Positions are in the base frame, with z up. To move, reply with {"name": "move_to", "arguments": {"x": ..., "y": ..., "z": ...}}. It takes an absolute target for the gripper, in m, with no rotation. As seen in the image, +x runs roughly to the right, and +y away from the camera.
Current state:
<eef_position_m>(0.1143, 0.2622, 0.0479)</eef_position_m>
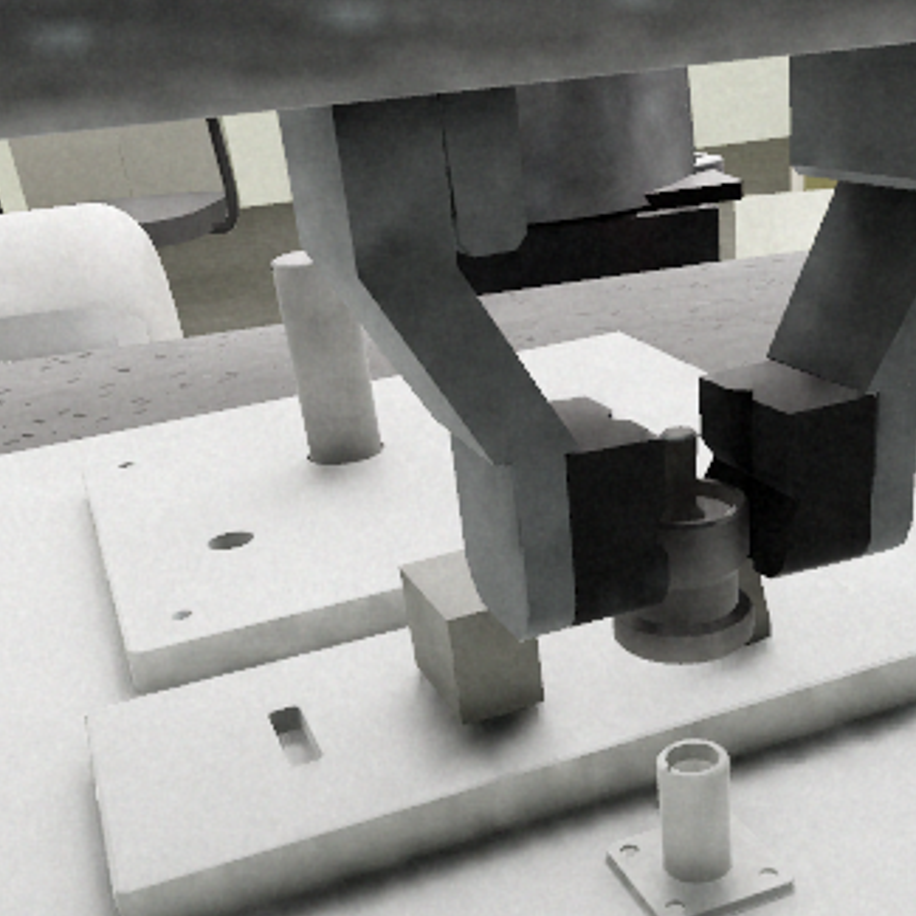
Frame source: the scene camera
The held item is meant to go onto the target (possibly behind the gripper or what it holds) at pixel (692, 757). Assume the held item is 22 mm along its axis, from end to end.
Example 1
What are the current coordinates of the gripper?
(0.1143, 0.2622, 0.0479)
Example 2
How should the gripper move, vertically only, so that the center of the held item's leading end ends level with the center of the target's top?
{"name": "move_to", "arguments": {"x": 0.1143, "y": 0.2622, "z": 0.0301}}
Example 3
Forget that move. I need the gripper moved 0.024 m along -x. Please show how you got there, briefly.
Now at (0.1143, 0.2622, 0.0479)
Move by (-0.0240, 0.0000, 0.0000)
x: 0.1143 - 0.0240 = 0.0903
y: 0.2622 + 0.0000 = 0.2622
z: 0.0479 + 0.0000 = 0.0479
Answer: {"name": "move_to", "arguments": {"x": 0.0903, "y": 0.2622, "z": 0.0479}}
